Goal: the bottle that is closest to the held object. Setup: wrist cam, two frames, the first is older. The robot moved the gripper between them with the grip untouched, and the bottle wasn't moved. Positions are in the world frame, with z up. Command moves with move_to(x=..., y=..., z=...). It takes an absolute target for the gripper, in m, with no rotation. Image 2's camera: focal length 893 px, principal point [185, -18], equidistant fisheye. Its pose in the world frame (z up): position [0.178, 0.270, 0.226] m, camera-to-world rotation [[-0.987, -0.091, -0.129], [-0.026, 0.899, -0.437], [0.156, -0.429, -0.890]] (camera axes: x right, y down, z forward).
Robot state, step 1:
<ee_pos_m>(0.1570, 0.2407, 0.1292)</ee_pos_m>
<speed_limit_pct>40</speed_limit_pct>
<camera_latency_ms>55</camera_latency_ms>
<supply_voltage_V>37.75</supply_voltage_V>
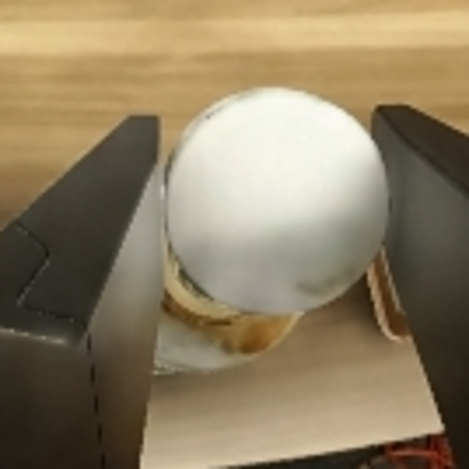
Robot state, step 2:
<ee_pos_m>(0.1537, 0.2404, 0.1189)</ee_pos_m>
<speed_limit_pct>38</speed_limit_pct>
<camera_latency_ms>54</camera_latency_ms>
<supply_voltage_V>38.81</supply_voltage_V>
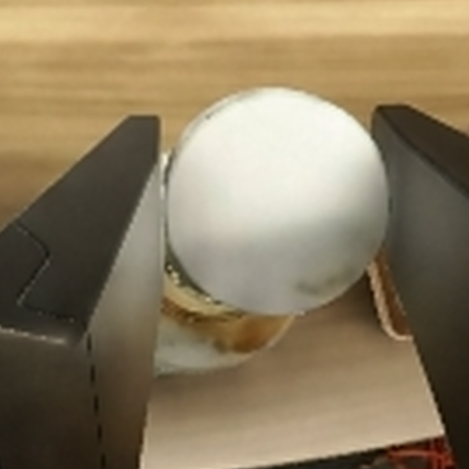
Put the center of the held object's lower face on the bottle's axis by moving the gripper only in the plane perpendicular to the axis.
move_to(x=0.1535, y=0.2407, z=0.1189)
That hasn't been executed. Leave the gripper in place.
move_to(x=0.1537, y=0.2404, z=0.1189)
